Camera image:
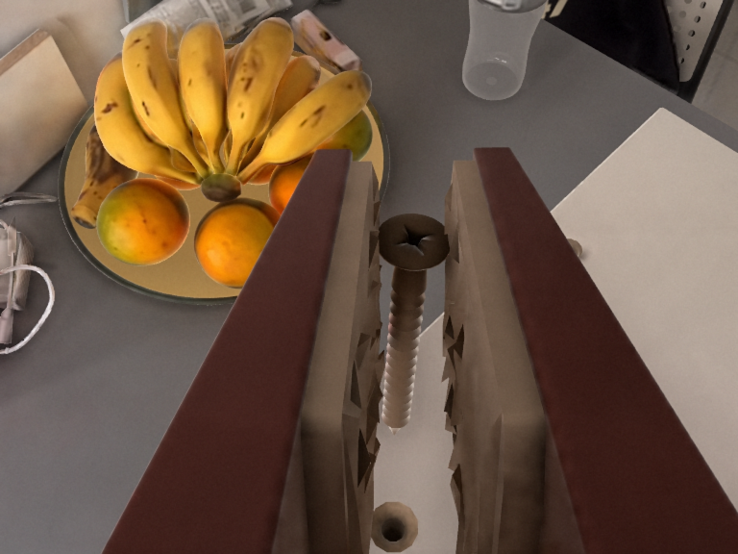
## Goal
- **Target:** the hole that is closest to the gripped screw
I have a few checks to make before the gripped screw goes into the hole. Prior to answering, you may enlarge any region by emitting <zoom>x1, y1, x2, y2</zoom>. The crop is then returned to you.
<zoom>190, 154, 590, 554</zoom>
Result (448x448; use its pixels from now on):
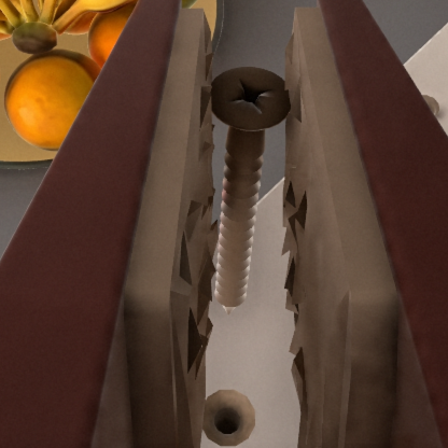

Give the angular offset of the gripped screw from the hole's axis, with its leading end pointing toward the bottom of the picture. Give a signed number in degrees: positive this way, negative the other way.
12.1

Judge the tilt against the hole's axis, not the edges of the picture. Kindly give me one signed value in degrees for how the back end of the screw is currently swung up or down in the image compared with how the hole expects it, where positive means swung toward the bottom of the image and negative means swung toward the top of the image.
-12.1°

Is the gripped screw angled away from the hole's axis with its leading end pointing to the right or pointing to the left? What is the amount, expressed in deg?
Left, 1.6°

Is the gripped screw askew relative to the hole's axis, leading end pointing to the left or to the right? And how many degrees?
Left, 1.6°

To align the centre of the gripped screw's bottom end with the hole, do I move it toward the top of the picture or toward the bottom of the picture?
Down

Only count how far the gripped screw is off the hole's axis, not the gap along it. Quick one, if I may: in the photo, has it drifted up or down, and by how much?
Up, 7.2 mm

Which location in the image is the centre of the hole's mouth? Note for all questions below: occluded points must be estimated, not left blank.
[227, 417]

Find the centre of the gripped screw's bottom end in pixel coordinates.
[228, 315]

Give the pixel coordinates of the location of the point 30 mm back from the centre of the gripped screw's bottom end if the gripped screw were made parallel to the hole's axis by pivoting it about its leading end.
[237, 206]

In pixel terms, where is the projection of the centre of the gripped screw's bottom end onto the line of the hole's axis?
[232, 377]

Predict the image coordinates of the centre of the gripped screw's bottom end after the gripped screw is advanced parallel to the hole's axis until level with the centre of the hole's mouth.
[224, 364]

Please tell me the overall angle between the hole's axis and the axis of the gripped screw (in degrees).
12.2°
